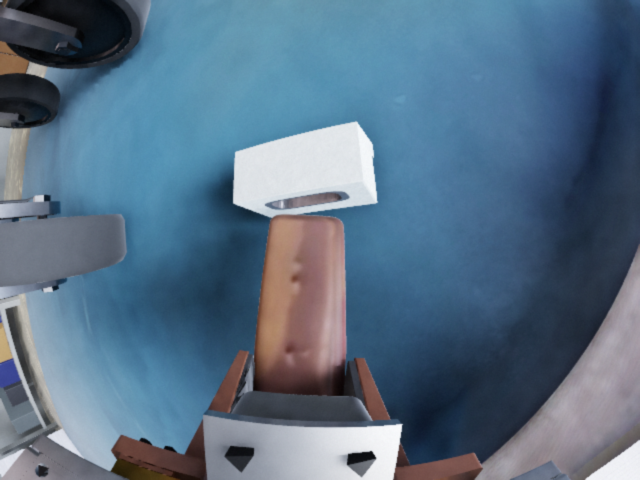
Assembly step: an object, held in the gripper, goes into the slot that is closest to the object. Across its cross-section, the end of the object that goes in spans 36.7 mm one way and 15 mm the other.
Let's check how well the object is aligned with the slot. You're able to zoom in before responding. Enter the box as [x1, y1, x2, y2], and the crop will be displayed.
[160, 120, 500, 460]
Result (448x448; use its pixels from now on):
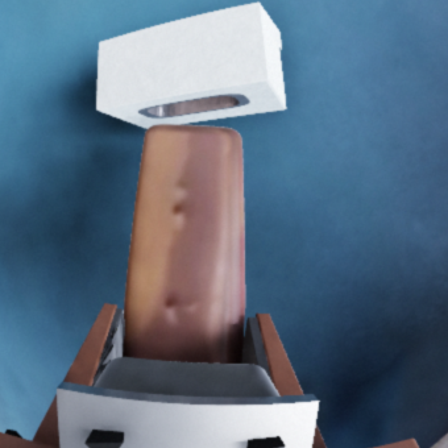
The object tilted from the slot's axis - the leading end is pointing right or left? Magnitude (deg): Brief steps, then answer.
Leading end at (194, 128)
50 mm back along its center line: (186, 266)
If it were straight, that would be at (201, 265)
The difference has a component of 14.7 px left
At about 2.85 px/mm, that's 14.7 / 2.85 = 5.2 mm
Its back end leans asin(5.2 / 50) = 6° that way, so its leading end points right
So: Right, 6°
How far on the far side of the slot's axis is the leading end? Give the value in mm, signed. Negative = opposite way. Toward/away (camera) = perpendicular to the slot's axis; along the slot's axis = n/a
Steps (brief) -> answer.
Leading end at (194, 128), slot at (192, 107)
Gap along the axis ≈ 11.5 mm
Pushed straight in, it lands at (192, 98)
Its miss has a component of 8.3 px toward the camera
Scale that way ≈ 0.74 px/mm
Offset = 8.3 / 0.74 = 11.2 mm
So: -11.2
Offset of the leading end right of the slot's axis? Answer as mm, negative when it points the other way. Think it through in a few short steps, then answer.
Leading end at (194, 128), slot at (192, 107)
Gap along the axis ≈ 11.5 mm
Pushed straight in, it lands at (192, 98)
Its miss has a component of 0.4 px right
Scale that way ≈ 2.56 px/mm
Offset = 0.4 / 2.56 = 0.2 mm
So: +0.2
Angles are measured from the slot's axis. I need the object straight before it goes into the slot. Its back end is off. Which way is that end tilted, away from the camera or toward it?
Toward the camera.
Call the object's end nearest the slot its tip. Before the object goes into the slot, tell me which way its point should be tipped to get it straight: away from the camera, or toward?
Toward
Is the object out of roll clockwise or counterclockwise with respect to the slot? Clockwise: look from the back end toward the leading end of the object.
Clockwise
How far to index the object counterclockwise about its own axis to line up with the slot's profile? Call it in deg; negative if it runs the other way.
+23
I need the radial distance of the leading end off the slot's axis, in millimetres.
11.2 mm
